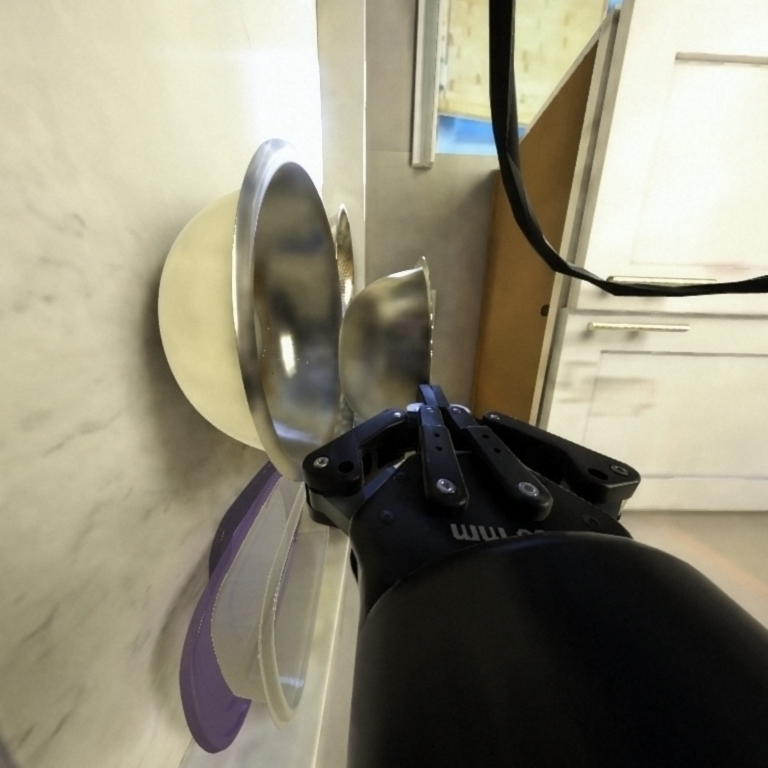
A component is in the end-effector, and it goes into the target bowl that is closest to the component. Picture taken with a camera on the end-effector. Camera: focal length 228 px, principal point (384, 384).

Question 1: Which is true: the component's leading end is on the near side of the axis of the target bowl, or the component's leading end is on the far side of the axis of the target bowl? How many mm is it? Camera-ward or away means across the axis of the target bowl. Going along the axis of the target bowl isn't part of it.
Hard to tell from this view: somewhere between 1.0 mm to the far side and 16.0 mm to the far side. A closer look or another angle would help.
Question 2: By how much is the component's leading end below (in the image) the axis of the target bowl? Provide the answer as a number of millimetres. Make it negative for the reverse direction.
22.0
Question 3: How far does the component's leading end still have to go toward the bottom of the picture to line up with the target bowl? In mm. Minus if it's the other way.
-22.0
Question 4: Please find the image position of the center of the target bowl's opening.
(313, 335)
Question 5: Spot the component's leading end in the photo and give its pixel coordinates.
(345, 356)
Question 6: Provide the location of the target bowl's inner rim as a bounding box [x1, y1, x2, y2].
[242, 176, 336, 459]
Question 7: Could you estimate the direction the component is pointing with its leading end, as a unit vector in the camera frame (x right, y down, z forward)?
[-1.00, -0.02, -0.01]
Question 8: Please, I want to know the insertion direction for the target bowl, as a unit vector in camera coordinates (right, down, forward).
[-1.00, -0.02, -0.02]
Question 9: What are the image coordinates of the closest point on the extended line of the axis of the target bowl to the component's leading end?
(343, 336)
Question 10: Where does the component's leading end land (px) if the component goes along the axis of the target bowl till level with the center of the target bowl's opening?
(316, 356)
